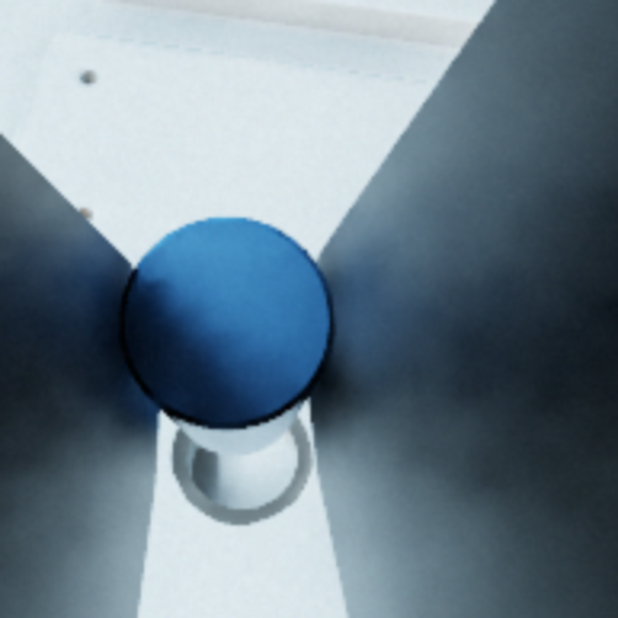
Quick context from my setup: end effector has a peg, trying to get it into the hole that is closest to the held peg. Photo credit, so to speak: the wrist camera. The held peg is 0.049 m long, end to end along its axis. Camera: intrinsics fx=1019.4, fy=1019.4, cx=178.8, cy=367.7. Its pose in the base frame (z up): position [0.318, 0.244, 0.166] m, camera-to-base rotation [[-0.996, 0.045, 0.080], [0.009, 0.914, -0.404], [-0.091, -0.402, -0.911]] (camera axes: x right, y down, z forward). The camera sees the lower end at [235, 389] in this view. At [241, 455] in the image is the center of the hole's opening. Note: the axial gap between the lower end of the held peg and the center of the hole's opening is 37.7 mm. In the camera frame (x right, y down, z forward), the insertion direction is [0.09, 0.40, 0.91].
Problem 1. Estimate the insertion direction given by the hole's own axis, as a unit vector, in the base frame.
[0.00, 0.00, -1.00]

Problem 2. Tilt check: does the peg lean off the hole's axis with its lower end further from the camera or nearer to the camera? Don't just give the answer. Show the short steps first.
Lower end at [235, 389]
30 mm back along its center line: [230, 356]
If it were straight, that would be at [221, 266]
The difference has a component of 84.2 px nearer to the camera
At about 9.71 px/mm, that's 84.2 / 9.71 = 8.7 mm
Its rear end leans asin(8.7 / 30) = 17° that way, so its lower end points further from the camera
Answer: further

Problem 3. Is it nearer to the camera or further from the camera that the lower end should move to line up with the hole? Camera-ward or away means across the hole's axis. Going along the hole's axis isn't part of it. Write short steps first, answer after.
Lower end at [235, 389], hole at [241, 455]
Gap along the axis ≈ 37.7 mm
Pushed straight in, it lands at [245, 483]
Its miss has a component of 28.4 px nearer to the camera
Scale that way ≈ 6.19 px/mm
Offset = 28.4 / 6.19 = 4.6 mm
Answer: further

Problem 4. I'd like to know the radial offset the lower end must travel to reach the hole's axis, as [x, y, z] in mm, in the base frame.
[0.4, -4.6, 0.0]
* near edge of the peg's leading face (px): [242, 455]
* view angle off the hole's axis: 19°
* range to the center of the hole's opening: 15.9 cm
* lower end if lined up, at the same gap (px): [230, 355]
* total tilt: 17°
